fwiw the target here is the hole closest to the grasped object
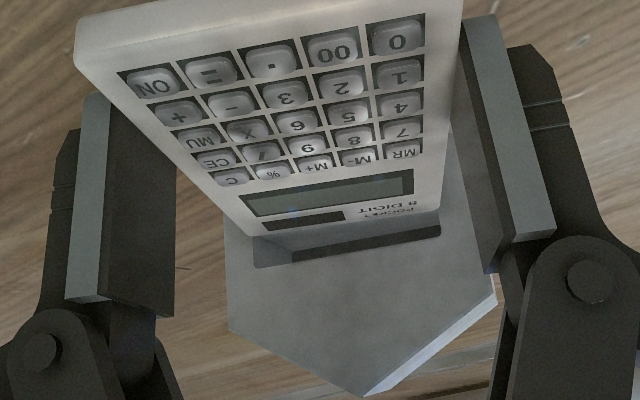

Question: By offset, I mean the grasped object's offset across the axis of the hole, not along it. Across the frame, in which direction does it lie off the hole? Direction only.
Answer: right

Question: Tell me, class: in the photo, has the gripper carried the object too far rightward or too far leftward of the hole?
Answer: It has carried it too far rightward.

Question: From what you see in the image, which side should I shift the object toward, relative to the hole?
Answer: The left

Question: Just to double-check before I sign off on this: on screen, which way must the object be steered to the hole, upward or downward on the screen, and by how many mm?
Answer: Downward, 5.0 mm

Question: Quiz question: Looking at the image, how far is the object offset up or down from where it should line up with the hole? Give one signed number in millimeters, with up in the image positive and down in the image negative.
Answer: +5.0 mm

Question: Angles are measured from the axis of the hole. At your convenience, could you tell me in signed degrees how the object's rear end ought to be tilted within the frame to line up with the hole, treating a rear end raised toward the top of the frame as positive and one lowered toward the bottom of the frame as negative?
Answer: -4°

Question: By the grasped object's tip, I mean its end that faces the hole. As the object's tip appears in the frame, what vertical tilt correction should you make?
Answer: Tip tilted up

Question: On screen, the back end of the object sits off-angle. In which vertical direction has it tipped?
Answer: Up

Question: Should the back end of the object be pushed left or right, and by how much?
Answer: Left, 10°
